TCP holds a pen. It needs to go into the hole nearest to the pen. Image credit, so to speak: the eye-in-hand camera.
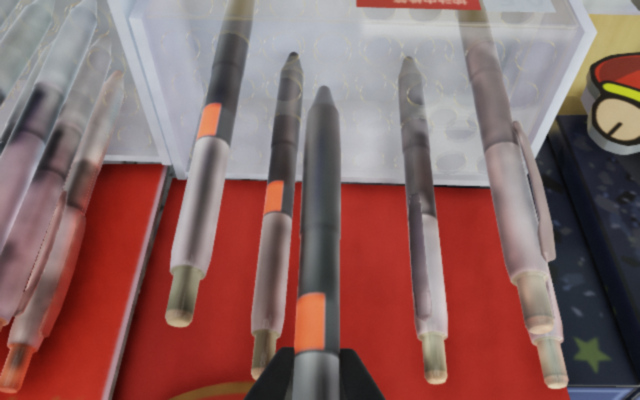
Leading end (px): (324, 88)
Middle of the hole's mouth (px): (332, 51)
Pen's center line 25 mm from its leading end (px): (322, 143)
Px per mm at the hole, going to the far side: 2.5
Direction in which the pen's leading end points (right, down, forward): [0.02, -0.78, 0.62]
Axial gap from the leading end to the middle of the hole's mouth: 16.8 mm
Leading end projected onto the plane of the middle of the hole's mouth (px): (324, 57)
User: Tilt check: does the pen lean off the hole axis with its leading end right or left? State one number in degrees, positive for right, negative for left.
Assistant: 0
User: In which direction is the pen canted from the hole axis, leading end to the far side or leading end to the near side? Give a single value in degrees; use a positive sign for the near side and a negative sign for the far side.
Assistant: +1
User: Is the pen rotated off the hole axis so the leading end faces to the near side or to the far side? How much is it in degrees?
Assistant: 1 degree to the near side
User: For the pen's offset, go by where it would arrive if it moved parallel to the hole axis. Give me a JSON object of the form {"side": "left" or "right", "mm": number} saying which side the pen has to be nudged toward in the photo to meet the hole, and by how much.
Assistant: {"side": "right", "mm": 2.6}
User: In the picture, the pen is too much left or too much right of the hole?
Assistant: Too much left
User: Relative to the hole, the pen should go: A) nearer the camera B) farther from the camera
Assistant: A
